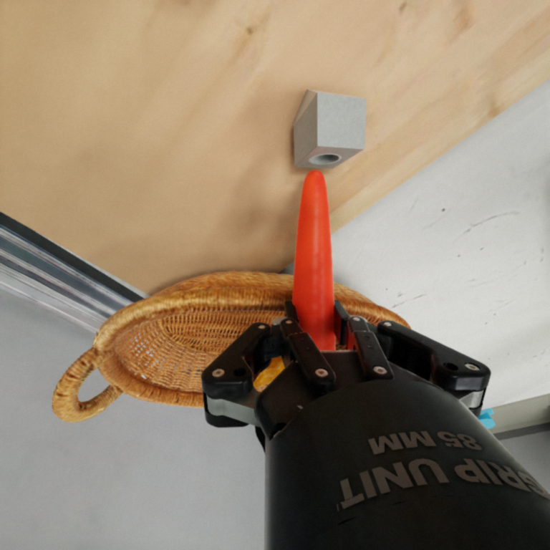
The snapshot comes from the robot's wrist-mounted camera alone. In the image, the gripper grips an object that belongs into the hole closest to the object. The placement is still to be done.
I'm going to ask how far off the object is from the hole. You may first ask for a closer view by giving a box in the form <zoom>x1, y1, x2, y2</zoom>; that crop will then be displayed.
<zoom>250, 130, 370, 250</zoom>
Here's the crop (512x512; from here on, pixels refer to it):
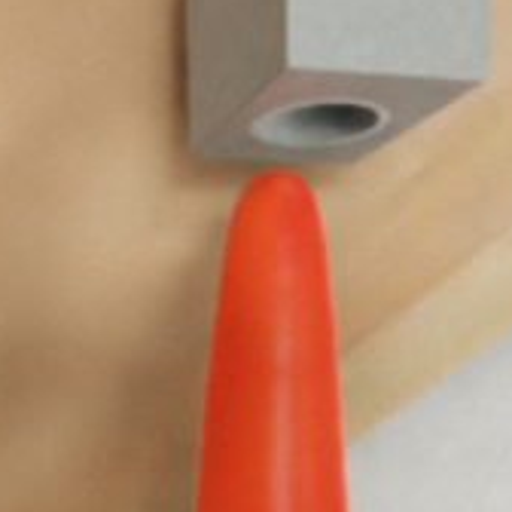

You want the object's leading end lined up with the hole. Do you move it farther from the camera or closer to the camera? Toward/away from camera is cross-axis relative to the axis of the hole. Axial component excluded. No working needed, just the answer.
Closer

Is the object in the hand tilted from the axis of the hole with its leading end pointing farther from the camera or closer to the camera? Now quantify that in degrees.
7° closer

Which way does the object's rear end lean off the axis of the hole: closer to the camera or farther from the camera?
Farther

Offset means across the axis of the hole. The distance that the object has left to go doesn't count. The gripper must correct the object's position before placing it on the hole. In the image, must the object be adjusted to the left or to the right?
To the right

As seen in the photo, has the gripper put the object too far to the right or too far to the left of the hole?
It has put it too far to the left.

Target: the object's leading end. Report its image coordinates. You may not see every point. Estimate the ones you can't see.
(275, 169)

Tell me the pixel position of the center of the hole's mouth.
(319, 124)

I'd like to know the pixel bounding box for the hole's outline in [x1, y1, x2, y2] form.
[260, 103, 379, 143]

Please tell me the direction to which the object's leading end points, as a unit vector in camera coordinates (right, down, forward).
[-0.05, -0.96, -0.26]

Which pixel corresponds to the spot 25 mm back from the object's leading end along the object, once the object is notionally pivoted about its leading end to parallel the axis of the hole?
(276, 322)

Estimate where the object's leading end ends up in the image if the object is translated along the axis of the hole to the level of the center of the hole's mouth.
(275, 133)
